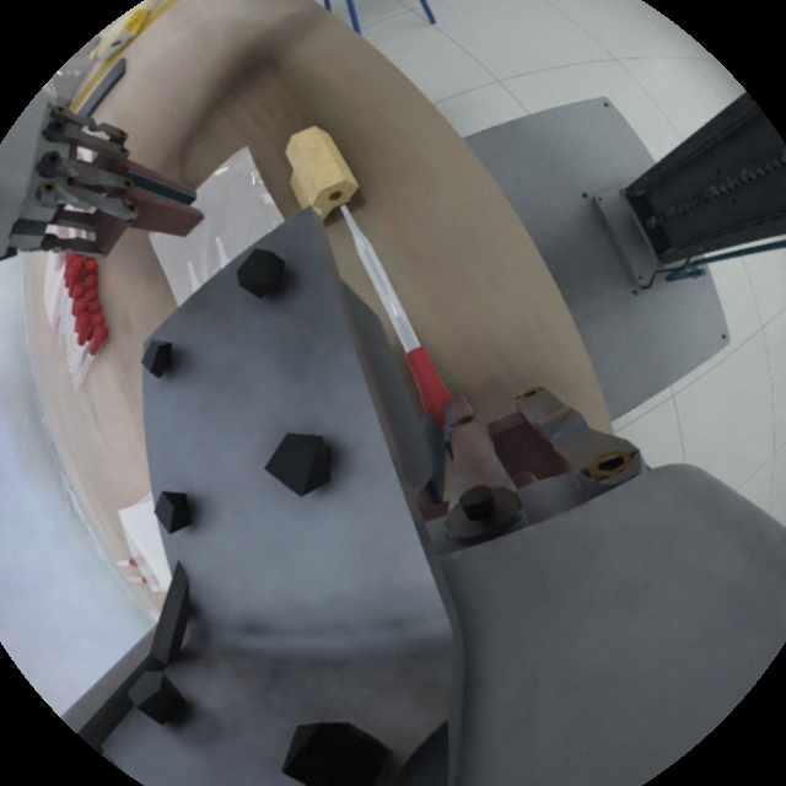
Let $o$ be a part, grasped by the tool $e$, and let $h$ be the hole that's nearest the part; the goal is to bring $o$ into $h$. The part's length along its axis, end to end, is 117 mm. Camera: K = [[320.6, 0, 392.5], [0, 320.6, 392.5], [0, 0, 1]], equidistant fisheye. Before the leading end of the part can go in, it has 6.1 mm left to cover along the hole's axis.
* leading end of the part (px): (343, 206)
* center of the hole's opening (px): (335, 196)
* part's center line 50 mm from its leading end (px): (386, 293)
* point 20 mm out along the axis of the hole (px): (351, 227)
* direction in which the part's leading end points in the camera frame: [-0.43, -0.90, -0.11]
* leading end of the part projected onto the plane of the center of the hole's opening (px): (338, 197)
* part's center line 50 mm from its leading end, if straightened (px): (386, 293)
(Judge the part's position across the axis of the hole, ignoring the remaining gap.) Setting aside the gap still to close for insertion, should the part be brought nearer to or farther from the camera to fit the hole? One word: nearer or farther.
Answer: nearer
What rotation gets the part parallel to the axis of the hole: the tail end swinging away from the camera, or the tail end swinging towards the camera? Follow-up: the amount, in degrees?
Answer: towards, 1°
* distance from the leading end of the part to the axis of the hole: 3 mm
